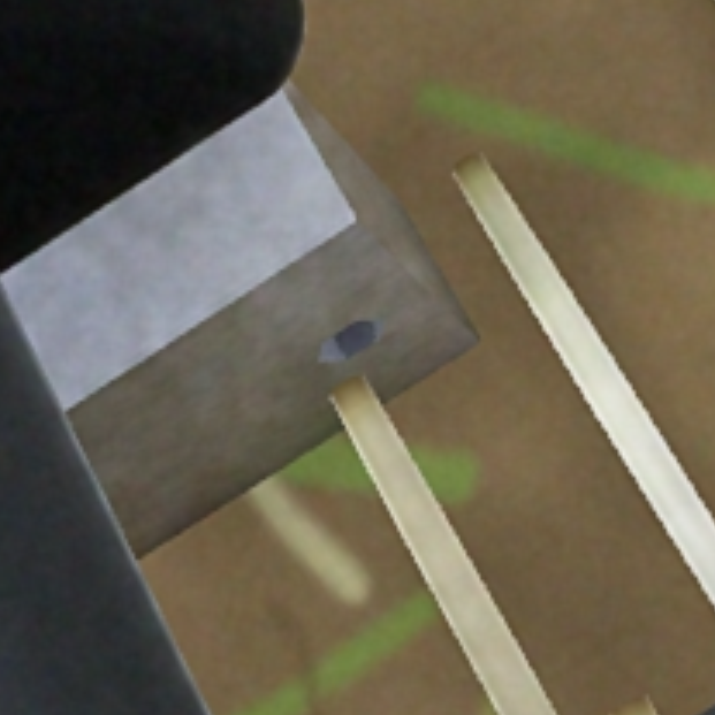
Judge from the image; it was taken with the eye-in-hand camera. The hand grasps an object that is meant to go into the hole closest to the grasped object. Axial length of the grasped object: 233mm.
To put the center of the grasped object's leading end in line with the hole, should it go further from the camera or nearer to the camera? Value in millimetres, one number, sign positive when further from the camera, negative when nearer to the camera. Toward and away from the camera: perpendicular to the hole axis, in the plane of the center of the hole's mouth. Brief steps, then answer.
Leading end at (346, 386), hole at (351, 340)
Gap along the axis ≈ 2.3 mm
Pushed straight in, it lands at (336, 367)
Its miss has a component of 15.7 px further from the camera
Scale that way ≈ 3.55 px/mm
Offset = 15.7 / 3.55 = 4.4 mm
Final answer: -4.4
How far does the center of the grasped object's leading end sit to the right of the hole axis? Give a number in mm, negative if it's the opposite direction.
-2.7
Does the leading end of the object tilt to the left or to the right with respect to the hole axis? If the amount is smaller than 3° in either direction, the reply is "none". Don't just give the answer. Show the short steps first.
Leading end at (346, 386)
30 mm back along its center line: (490, 637)
If it were straight, that would be at (487, 638)
The difference has a component of 3.1 px to the right
At about 10.19 px/mm, that's 3.1 / 10.19 = 0.3 mm
Its tail end leans asin(0.3 / 30) = 1° that way, so its leading end points to the left
Final answer: none
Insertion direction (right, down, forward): [-0.48, -0.84, 0.25]
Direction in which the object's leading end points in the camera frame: [-0.49, -0.84, 0.24]
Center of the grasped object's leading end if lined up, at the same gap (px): (362, 359)
